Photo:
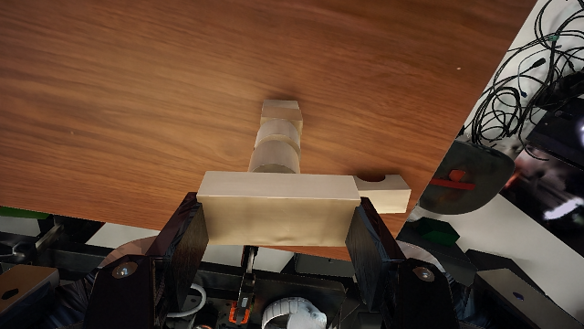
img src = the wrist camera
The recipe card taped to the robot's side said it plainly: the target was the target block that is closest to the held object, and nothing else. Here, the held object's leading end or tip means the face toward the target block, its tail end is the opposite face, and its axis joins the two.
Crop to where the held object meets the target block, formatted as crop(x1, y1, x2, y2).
crop(150, 60, 370, 280)
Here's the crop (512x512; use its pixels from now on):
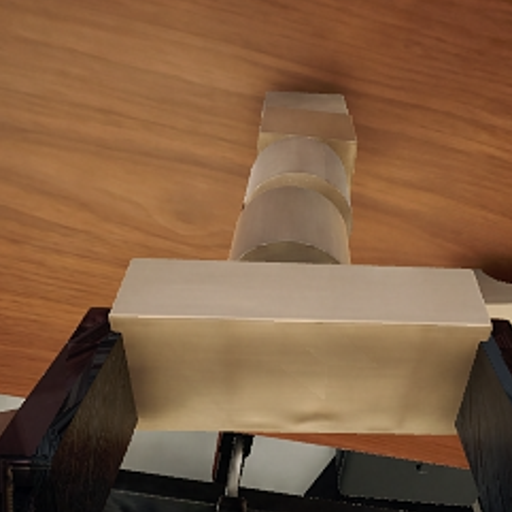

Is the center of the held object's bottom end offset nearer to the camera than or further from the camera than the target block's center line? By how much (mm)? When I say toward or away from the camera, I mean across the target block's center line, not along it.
Nearer, 4.4 mm

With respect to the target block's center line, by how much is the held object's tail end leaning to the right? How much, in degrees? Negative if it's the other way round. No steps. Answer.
+0.2

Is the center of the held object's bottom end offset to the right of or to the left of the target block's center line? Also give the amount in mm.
Right, 2.8 mm

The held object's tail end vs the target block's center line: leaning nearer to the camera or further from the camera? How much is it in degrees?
Further, 8.5 deg

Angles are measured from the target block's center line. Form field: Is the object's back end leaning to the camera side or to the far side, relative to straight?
The back end leans 8.5° to the far side.
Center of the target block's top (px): (288, 300)
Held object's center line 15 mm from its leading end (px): (301, 382)
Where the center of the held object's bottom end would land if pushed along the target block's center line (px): (302, 283)
